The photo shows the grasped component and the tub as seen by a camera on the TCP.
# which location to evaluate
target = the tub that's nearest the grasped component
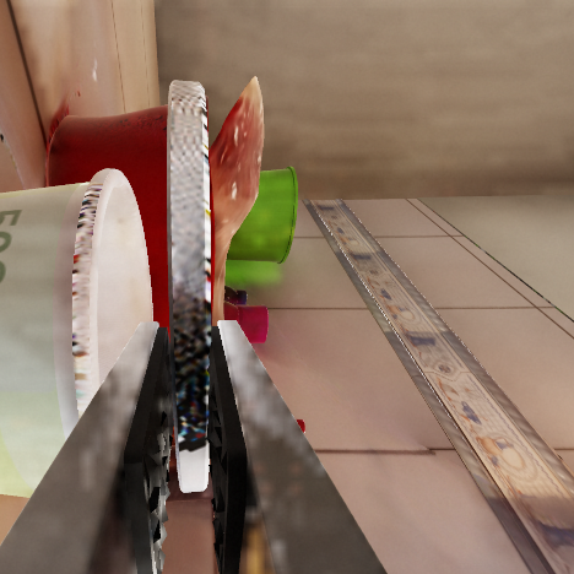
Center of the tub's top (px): [138, 354]
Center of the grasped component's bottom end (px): [180, 313]
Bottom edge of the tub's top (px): [143, 499]
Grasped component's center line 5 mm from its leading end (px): [194, 313]
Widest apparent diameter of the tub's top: 348 px
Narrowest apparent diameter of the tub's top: 62 px
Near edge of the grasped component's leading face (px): [168, 291]
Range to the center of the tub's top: 13.6 cm
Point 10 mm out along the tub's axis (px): [163, 354]
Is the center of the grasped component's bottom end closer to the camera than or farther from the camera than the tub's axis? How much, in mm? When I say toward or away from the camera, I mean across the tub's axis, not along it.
Hard to tell from this view: probably between 14 mm closer and 2 mm closer. I'd look again from closer, or from another side.
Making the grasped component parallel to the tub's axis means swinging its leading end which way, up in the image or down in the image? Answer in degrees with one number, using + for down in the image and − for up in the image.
-1
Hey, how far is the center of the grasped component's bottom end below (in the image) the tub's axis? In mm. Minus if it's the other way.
-15
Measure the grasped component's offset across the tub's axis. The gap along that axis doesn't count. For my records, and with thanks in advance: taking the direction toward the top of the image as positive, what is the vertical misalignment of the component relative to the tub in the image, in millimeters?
+15 mm
